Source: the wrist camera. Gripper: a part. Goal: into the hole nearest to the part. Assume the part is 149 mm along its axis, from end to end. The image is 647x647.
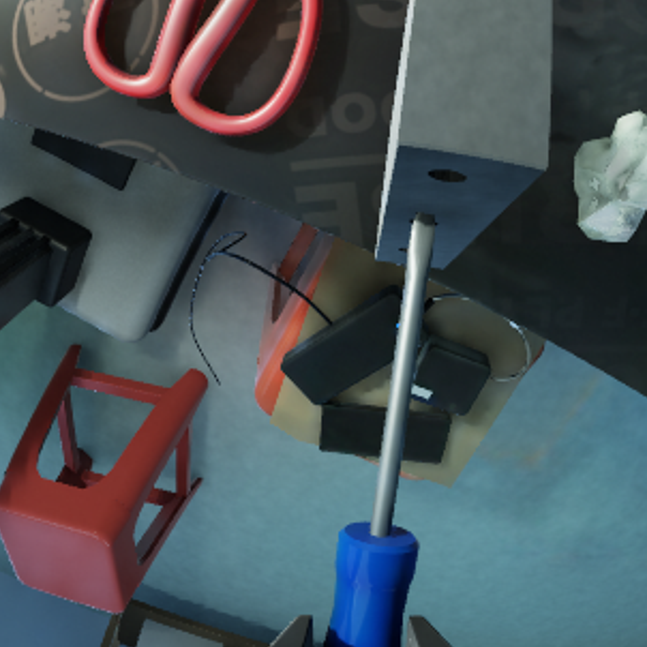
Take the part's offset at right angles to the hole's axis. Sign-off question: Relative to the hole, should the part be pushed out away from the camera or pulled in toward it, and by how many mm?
Out away from the camera, 9 mm
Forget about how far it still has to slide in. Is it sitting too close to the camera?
Yes
